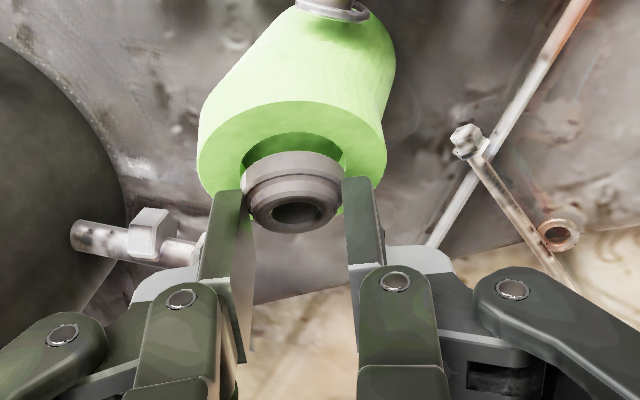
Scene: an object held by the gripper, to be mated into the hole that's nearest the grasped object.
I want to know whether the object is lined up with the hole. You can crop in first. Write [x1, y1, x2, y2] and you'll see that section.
[210, 80, 410, 280]
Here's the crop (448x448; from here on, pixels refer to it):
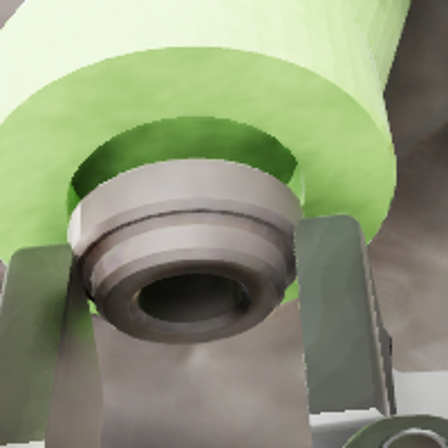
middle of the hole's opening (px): [186, 202]
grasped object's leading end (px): [186, 222]
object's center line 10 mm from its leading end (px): [190, 304]
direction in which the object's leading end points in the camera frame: [-0.07, -0.86, 0.50]
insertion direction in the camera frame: [-0.08, -0.79, 0.61]
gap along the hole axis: 2.4 mm
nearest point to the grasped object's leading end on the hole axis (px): [187, 219]
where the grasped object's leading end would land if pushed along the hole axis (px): [185, 205]

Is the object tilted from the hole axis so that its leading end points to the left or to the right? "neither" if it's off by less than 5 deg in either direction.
neither

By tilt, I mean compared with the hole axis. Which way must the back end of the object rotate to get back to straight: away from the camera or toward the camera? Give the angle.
Toward the camera, 8°
